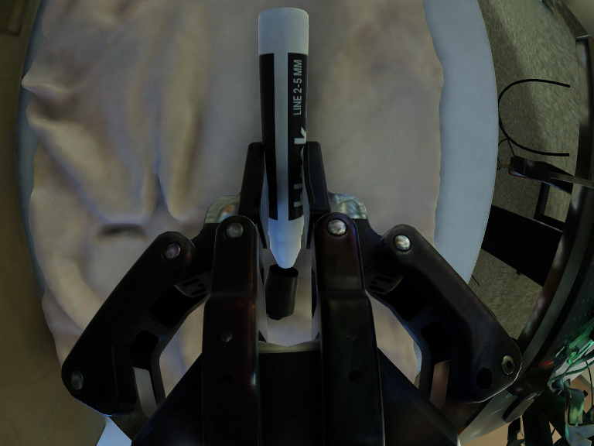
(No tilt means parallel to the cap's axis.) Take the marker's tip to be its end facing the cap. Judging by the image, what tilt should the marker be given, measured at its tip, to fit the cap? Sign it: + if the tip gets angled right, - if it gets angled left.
-9.5°
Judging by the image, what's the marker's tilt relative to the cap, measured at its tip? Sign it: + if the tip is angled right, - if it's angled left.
9.5°
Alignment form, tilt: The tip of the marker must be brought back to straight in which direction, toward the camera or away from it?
The tip must be brought back 15.5° toward the camera.
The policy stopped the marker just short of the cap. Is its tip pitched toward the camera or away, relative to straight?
Its tip is pitched away from the camera.
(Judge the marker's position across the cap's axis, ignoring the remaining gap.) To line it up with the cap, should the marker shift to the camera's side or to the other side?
the other side
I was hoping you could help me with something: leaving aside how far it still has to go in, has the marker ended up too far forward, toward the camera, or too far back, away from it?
forward
